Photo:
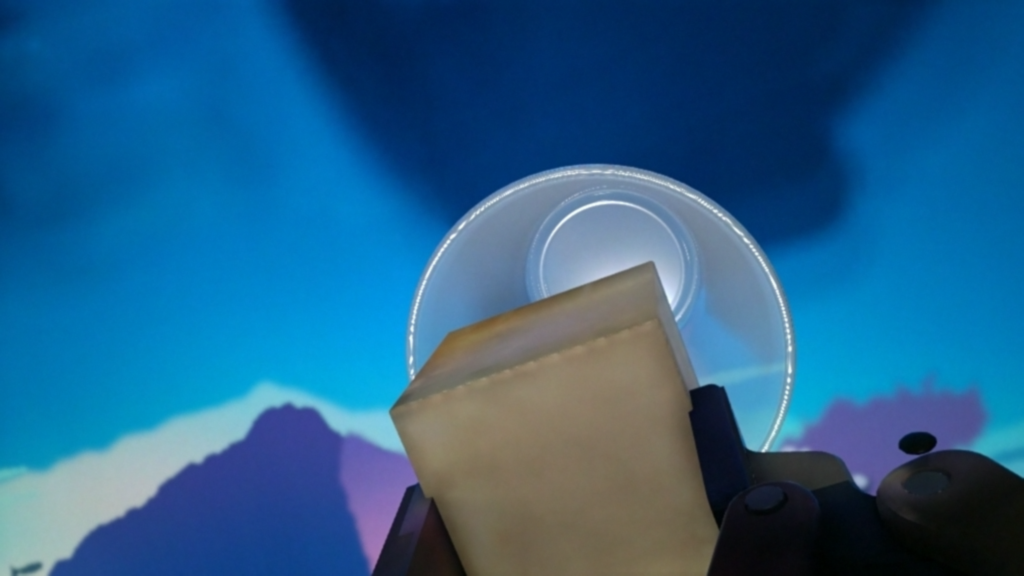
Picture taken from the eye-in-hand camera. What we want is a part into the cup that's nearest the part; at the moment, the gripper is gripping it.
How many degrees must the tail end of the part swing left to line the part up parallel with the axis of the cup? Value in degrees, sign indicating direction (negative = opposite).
1
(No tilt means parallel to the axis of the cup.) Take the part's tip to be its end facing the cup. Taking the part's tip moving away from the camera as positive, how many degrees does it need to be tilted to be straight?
2°
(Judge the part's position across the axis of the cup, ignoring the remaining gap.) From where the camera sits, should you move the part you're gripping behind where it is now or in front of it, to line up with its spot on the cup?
In front
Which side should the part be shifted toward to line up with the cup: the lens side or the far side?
the lens side
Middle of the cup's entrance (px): [594, 362]
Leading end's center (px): [586, 397]
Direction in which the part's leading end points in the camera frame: [0.14, -0.22, 0.96]
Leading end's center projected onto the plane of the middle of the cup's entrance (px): [587, 393]
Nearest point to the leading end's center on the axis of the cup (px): [593, 365]
